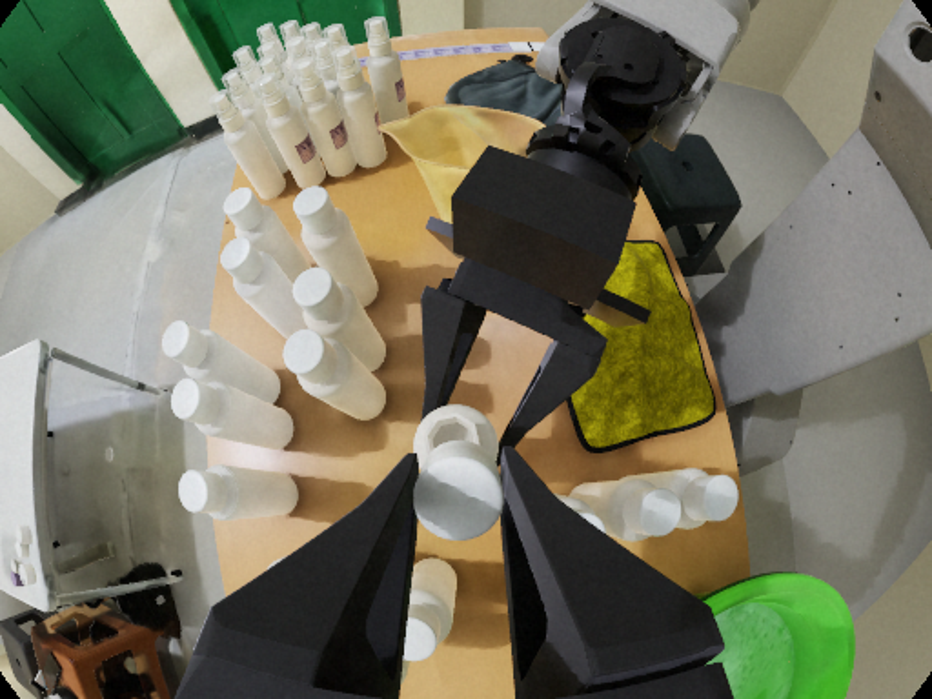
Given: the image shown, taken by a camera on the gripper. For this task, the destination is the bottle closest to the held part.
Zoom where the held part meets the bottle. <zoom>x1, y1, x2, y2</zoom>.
<zoom>330, 350, 540, 560</zoom>
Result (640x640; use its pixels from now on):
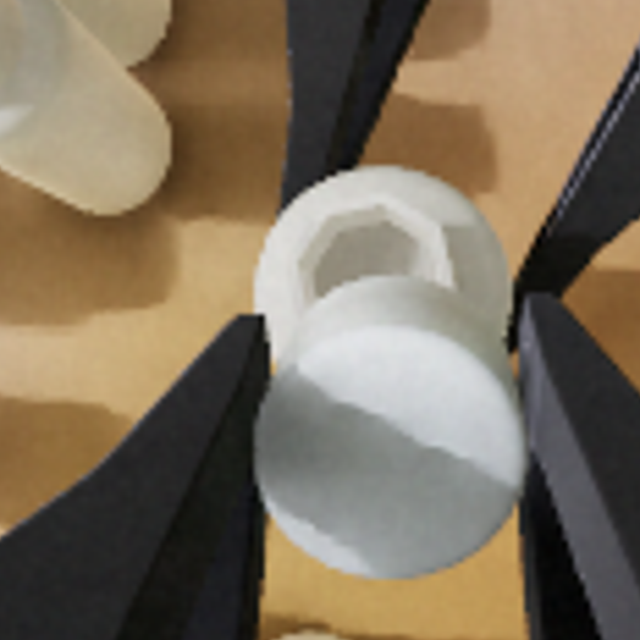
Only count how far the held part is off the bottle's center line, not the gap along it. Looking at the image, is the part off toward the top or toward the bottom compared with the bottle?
It's off toward the bottom of the image.
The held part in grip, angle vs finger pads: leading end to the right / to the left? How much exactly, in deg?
0.6° right
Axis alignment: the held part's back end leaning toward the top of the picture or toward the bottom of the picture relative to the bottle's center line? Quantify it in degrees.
16.3° down
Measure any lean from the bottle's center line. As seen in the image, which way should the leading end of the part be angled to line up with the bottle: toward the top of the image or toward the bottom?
bottom
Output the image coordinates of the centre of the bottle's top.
(369, 275)
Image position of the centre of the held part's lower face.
(395, 388)
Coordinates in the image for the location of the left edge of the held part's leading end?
(277, 386)
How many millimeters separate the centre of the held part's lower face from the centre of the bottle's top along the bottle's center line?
Hard to tell from nearly end-on: roughly 7 to 22 mm. A look from the side would help.
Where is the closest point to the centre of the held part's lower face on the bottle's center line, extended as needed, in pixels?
(365, 268)
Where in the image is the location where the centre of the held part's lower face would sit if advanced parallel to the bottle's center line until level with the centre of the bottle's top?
(398, 387)
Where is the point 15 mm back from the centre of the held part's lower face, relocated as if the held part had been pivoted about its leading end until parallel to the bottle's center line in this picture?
(389, 389)
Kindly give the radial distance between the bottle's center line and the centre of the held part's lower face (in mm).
13.4
